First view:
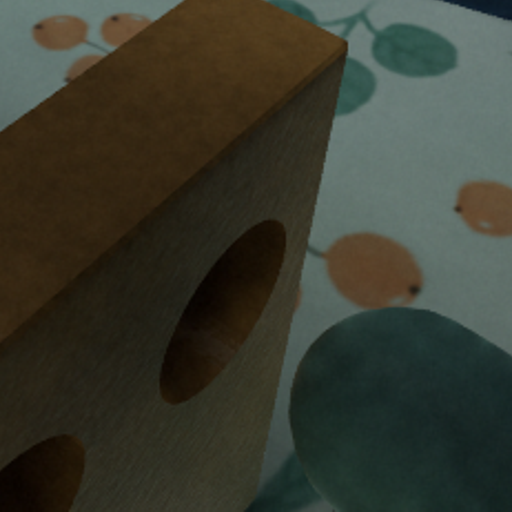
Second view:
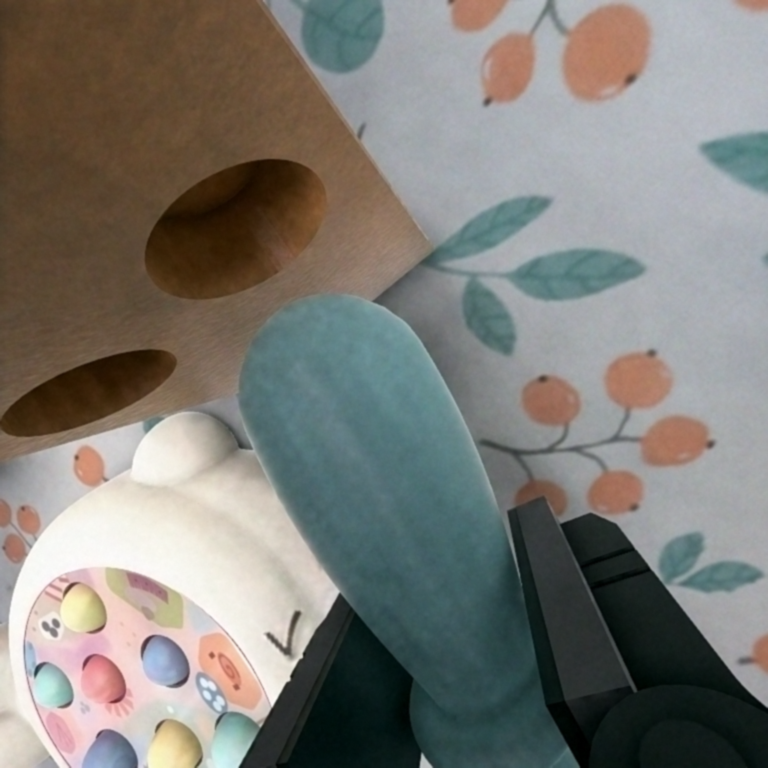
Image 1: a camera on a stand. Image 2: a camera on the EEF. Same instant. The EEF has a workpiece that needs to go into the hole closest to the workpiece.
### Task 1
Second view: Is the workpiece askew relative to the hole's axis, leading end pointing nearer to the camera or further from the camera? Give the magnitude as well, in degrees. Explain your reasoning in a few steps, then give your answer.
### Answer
If it were straight, the workpiece would be seen about 71° from end-on
It's seen about 70° from end-on
Its tail end leans 71 - 70 = 1° nearer to the camera, so its leading end points further from the camera
=> 1° further
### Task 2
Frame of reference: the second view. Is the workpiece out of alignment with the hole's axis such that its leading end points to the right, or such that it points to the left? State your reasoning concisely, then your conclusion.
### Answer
Leading end at [295, 306]
50 mm back along its center line: [440, 580]
If it were straight, that would be at [471, 557]
The difference has a component of 38.2 px to the left
At about 6.28 px/mm, that's 38.2 / 6.28 = 6.1 mm
Its tail end leans asin(6.1 / 50) = 7° that way, so its leading end points to the right
=> right
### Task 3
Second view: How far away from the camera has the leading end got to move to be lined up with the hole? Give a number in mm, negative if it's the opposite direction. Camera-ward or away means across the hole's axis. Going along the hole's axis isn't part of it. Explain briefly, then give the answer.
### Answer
The second view: leading end at [295, 306], hole at [247, 240]
The first view: leading end at [311, 354], hole at [225, 313]
Let g be the gap along the axis, d the offset away from the second view's camera, and s the offset to the right in the second view
s ≈ 0.3 mm
In the second view it looks 11.8 mm out along the axis: 0.87 g + 0.5 d = 11.8
In the first view it looks -1.9 mm across the axis (down is positive): 0.84 d - 0.55 s = -1.9
Solving: g = 14.8 mm, d = -2.1 mm
=> 2.1
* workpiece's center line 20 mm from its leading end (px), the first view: [425, 437]
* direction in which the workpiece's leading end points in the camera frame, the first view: [-0.70, -0.49, 0.53]
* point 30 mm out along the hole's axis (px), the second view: [347, 383]
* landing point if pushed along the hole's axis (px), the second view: [244, 234]
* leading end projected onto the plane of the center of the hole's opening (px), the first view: [230, 301]
